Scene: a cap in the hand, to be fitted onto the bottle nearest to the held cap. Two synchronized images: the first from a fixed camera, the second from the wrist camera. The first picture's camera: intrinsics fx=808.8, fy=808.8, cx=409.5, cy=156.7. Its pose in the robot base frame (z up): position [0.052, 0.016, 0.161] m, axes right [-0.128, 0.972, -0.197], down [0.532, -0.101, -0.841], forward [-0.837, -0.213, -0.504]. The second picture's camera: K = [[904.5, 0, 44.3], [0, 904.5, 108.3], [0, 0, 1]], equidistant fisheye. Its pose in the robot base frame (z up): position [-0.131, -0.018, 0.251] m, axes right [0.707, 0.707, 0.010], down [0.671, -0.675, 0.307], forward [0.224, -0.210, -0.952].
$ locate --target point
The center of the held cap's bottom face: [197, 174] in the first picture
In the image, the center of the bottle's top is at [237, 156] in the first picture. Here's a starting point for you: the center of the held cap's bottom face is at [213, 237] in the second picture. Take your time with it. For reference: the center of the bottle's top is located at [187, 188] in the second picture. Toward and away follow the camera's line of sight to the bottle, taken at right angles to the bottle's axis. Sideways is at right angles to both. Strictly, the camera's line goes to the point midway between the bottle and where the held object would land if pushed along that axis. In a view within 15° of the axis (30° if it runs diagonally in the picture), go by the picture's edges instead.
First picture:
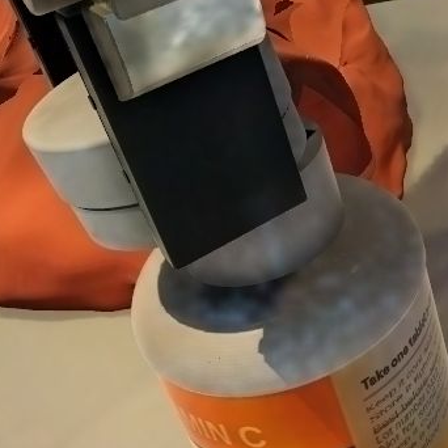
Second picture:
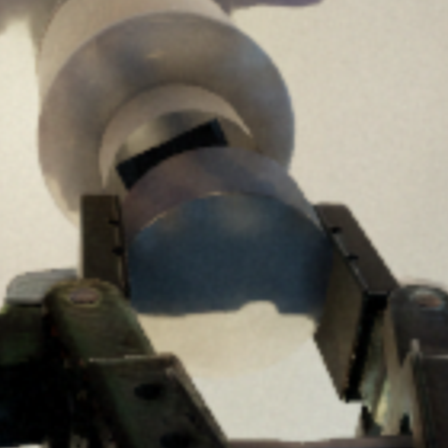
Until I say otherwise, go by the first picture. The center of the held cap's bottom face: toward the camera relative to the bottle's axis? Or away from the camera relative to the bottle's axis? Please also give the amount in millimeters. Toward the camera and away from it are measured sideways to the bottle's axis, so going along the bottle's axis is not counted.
7 mm toward
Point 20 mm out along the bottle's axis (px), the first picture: [200, 54]
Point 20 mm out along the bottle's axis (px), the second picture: [205, 233]
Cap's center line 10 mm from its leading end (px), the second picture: [219, 265]
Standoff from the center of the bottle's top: 3 mm
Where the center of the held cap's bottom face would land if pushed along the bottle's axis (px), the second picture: [210, 230]
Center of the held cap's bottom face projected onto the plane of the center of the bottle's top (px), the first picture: [203, 190]
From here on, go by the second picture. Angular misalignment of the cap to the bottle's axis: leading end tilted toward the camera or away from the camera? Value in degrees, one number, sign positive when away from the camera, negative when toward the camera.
-3
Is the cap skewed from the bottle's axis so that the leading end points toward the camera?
Yes
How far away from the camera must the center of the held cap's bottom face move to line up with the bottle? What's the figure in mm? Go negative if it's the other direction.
-10
